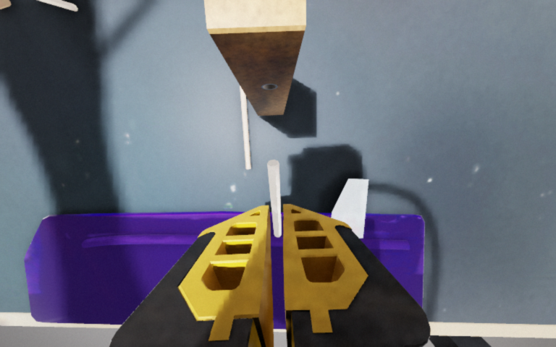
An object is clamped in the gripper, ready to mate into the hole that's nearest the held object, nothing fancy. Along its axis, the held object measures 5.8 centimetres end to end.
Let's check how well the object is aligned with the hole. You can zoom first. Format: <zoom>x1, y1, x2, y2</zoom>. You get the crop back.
<zoom>140, 0, 380, 240</zoom>
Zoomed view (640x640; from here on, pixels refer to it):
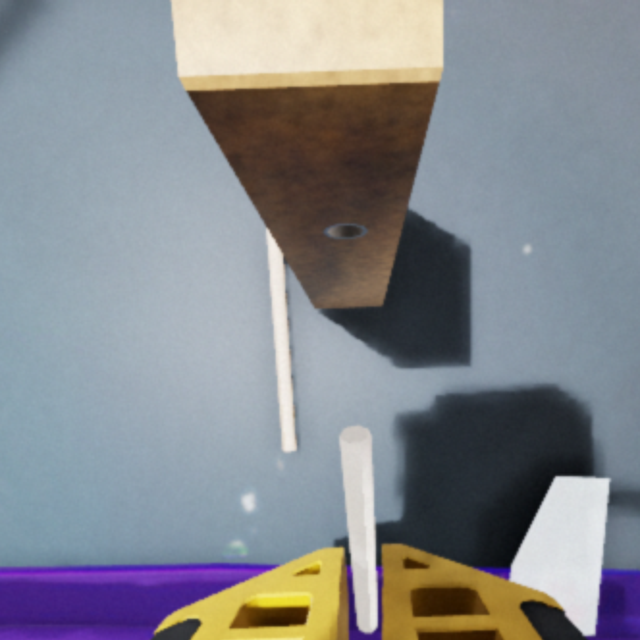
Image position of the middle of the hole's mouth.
[345, 231]
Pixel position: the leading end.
[355, 434]
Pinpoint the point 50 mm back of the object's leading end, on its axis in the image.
[366, 607]
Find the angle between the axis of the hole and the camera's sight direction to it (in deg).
72 degrees
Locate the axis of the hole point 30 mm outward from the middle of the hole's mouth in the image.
[354, 424]
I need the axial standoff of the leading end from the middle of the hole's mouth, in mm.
31.0 mm
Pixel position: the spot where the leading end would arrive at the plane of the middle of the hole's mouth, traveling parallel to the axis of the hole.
[345, 219]
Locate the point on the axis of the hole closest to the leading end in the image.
[354, 430]
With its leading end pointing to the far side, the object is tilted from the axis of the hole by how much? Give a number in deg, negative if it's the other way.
-32
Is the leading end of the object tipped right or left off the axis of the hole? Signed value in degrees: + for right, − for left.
-1
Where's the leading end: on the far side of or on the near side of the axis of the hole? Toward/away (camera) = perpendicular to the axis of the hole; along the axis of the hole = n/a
Near side
